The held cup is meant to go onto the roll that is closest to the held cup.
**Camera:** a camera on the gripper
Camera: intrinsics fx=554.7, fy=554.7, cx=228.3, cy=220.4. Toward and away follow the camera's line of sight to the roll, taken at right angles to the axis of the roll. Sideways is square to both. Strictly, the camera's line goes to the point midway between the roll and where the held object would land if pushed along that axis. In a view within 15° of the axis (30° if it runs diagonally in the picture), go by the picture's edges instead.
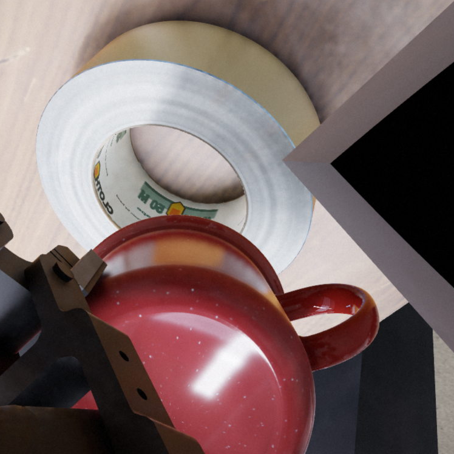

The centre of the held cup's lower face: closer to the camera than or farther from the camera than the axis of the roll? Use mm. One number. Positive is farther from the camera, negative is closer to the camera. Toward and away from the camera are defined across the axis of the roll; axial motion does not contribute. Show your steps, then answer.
Leading end at (176, 325), roll at (166, 197)
Gap along the axis ≈ 65.8 mm
Pushed straight on, it lands at (218, 226)
Its miss has a component of 3.0 px farther from the camera
Scale that way ≈ 1.51 px/mm
Offset = 3.0 / 1.51 = 2.0 mm
Answer: 2.0

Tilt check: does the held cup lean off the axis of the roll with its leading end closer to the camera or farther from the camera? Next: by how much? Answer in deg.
farther, 37°

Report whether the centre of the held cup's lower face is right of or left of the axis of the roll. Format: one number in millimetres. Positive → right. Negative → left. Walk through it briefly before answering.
Leading end at (176, 325), roll at (166, 197)
Gap along the axis ≈ 65.8 mm
Pushed straight on, it lands at (218, 226)
Its miss has a component of 59.5 px right
Scale that way ≈ 2.03 px/mm
Offset = 59.5 / 2.03 = 29.3 mm
Answer: 29.3

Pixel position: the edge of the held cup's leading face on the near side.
(222, 223)

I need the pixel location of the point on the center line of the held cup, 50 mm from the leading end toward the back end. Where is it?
(173, 374)

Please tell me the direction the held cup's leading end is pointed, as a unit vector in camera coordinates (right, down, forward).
[-0.07, -0.12, 0.99]

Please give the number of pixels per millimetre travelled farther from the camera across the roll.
1.5
